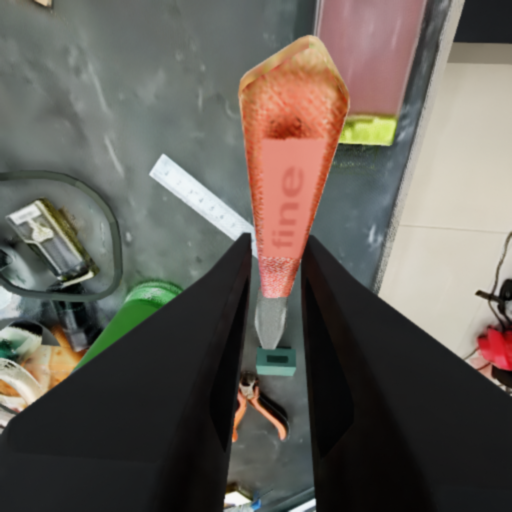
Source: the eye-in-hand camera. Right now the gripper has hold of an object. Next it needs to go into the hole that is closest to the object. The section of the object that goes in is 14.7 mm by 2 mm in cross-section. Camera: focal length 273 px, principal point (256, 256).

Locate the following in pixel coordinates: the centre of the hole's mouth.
(277, 359)
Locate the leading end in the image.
(268, 348)
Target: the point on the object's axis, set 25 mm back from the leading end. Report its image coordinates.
(269, 337)
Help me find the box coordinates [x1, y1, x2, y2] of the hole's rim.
[265, 355, 288, 363]
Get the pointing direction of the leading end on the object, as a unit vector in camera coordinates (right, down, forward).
[0.01, 0.55, 0.83]
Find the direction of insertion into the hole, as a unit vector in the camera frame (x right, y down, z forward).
[0.04, 0.54, 0.84]
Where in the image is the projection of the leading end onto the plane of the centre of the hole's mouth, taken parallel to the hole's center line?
(268, 356)
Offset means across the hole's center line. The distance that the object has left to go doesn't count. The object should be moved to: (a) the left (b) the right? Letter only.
b
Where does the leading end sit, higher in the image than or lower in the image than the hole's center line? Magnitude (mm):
higher, 2.5 mm
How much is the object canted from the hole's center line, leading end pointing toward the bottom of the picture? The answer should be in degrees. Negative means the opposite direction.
1
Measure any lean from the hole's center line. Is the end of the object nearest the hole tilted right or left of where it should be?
left
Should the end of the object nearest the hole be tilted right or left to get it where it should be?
right
